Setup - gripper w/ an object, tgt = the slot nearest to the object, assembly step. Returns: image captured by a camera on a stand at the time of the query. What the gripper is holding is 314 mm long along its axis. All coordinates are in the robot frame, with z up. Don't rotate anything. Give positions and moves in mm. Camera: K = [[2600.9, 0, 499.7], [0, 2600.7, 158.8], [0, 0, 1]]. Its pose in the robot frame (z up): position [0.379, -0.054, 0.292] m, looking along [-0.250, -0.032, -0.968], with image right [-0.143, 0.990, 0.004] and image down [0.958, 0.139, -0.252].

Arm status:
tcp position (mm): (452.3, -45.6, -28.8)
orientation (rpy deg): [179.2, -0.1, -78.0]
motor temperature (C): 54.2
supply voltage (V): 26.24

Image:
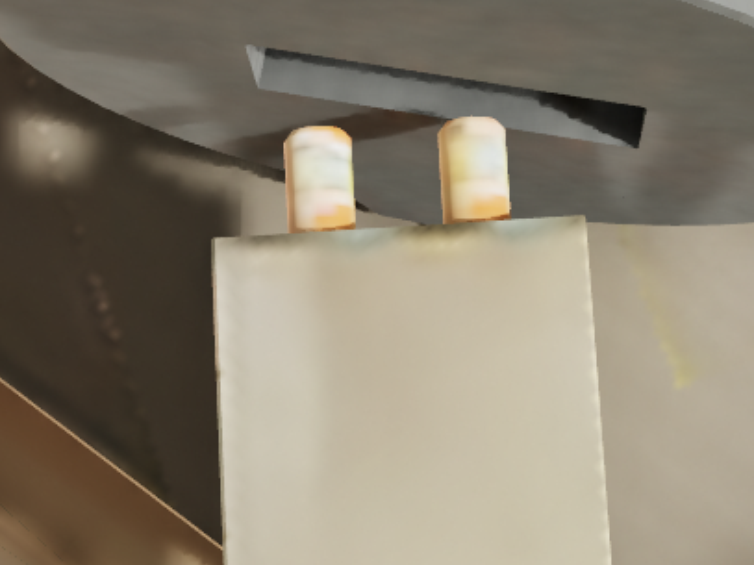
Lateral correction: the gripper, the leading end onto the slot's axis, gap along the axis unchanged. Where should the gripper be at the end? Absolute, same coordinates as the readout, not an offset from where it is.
(452.4, -39.7, -28.6)
